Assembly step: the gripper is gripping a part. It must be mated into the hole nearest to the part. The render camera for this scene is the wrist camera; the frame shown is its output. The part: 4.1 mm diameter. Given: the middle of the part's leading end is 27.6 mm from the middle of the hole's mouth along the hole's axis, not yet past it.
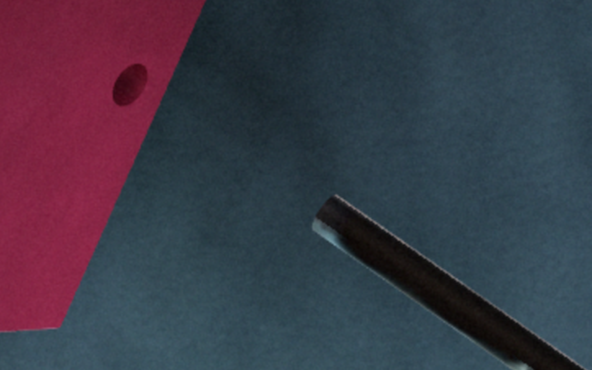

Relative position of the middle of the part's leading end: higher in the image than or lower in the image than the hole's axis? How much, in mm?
1 mm higher

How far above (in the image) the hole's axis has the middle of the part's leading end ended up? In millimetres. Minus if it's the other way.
1

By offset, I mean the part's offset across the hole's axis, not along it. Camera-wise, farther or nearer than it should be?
Nearer

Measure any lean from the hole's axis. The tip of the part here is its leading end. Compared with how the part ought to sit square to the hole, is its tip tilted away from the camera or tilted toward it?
Toward it

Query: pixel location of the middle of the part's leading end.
(325, 212)

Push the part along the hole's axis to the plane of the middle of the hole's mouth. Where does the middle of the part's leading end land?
(117, 67)

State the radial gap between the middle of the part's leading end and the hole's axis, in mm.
3
